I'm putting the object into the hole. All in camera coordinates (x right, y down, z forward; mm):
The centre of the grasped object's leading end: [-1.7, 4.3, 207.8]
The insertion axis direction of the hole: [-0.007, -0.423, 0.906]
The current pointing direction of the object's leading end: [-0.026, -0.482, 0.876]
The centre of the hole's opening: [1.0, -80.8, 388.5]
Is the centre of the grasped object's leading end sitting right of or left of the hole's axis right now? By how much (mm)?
4 mm left
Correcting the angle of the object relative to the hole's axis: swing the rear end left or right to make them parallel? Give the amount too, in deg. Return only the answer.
1° left
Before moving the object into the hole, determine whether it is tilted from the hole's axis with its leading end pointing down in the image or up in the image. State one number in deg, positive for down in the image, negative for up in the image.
-4
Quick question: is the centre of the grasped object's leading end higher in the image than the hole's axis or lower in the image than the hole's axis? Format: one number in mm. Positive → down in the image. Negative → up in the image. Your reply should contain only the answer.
1
